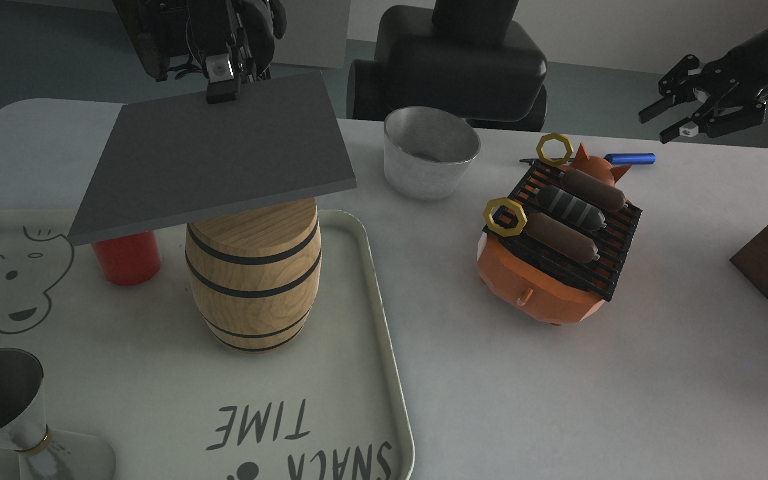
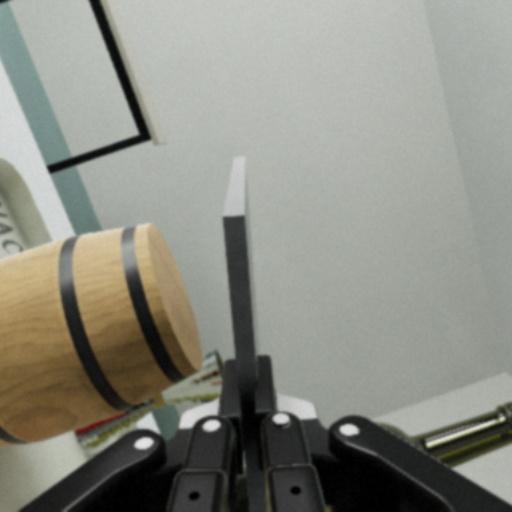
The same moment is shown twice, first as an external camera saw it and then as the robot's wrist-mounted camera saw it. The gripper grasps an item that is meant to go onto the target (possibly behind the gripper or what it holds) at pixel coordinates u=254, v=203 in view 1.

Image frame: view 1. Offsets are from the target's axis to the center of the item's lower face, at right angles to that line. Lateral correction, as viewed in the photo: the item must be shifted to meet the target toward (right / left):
Right
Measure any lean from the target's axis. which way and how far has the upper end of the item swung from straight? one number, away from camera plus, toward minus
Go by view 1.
+6°
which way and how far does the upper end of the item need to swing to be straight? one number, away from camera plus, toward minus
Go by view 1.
-6°
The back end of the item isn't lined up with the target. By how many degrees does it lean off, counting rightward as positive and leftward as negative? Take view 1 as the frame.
-14°
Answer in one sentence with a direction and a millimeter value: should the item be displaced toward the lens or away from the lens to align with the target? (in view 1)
It should be displaced 23.2 mm toward the lens.
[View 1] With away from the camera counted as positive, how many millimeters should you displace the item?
-23.2 mm
